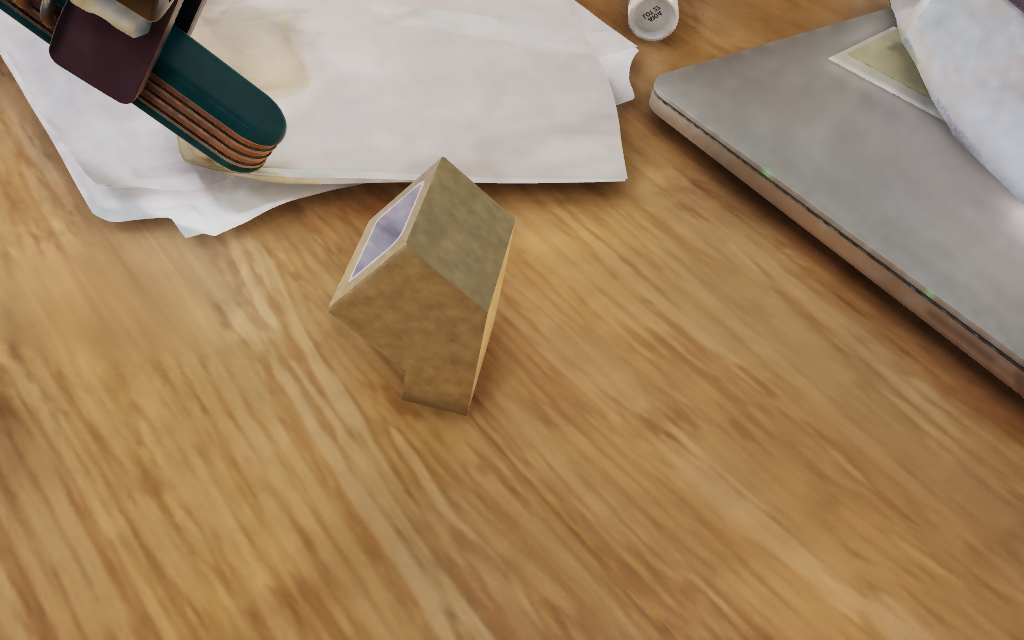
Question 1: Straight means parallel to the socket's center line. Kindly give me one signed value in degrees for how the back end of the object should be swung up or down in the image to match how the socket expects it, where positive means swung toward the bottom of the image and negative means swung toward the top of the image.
-3°

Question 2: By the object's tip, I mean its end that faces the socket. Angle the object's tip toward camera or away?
away

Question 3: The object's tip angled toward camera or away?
toward

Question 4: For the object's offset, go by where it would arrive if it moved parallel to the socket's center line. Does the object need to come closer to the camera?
Yes.

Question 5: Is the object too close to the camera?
No.
